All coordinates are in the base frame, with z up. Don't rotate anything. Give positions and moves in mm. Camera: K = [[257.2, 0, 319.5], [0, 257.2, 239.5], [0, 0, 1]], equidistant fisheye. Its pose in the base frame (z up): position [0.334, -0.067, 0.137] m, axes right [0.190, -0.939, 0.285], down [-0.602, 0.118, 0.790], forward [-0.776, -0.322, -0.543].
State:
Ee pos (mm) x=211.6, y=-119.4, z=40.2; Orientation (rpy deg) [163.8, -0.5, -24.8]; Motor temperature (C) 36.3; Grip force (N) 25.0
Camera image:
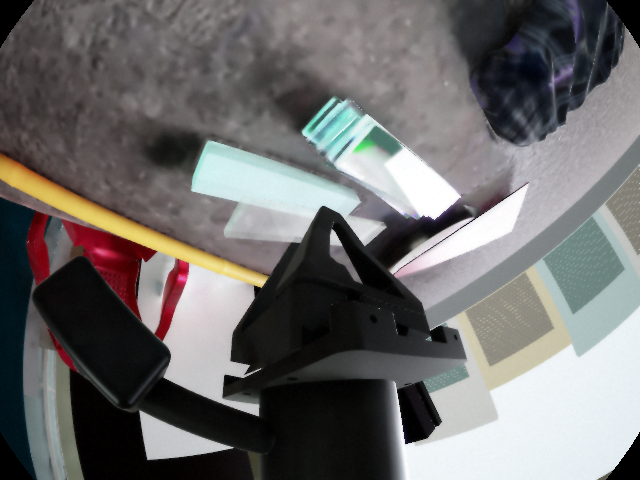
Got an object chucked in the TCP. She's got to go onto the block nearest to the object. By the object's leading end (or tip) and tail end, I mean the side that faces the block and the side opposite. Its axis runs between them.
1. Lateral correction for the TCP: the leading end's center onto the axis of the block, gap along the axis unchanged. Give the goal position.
x=216.5, y=-102.7, z=40.2
